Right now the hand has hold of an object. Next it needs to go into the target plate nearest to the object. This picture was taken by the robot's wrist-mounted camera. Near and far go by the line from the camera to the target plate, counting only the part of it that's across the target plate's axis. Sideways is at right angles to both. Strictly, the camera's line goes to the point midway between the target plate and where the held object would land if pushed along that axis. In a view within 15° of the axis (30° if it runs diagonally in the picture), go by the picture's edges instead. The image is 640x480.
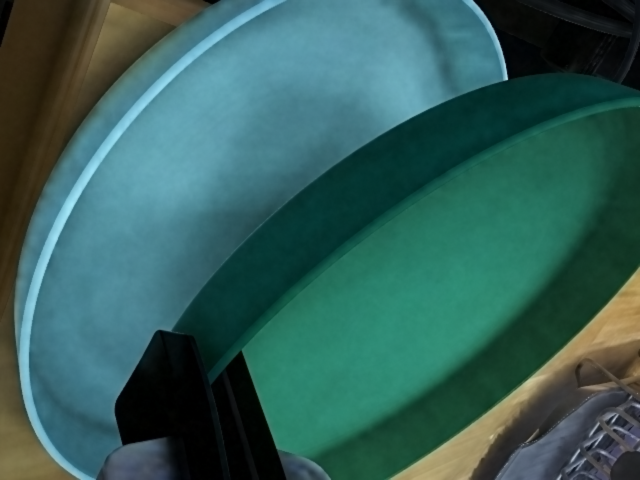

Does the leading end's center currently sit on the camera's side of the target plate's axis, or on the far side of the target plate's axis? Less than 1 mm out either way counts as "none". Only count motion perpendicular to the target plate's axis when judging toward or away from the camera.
far side

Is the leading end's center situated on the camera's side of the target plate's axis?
no

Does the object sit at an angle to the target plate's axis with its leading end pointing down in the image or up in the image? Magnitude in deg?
up, 12 deg

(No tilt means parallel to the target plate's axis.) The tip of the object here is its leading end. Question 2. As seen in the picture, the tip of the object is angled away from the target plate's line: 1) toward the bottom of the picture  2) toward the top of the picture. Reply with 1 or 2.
2
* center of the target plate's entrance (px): (319, 270)
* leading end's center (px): (400, 308)
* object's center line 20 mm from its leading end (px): (439, 357)
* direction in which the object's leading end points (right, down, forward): [-0.51, -0.69, 0.52]
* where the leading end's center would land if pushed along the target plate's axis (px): (346, 264)
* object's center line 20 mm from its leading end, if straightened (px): (449, 347)
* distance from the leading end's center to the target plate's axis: 13.1 mm
